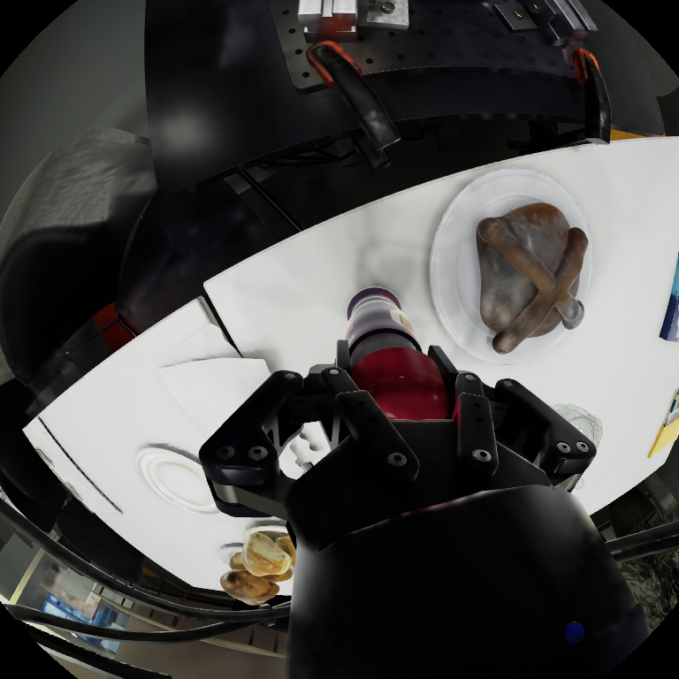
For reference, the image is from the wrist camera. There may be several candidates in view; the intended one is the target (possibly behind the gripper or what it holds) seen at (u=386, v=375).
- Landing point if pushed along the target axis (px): x=390, y=373
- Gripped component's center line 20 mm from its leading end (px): x=398, y=415
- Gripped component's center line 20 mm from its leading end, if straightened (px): x=398, y=410
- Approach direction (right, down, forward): [0.04, -0.40, 0.91]
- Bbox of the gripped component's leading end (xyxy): [344, 346, 440, 420]
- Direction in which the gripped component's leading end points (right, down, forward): [0.02, -0.53, 0.85]
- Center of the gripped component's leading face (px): x=393, y=387
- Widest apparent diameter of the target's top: 75 px
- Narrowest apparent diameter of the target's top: 63 px

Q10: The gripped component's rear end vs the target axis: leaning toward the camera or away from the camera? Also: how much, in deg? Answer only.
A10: Away, 8 degrees

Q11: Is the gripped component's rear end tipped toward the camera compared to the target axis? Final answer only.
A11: No
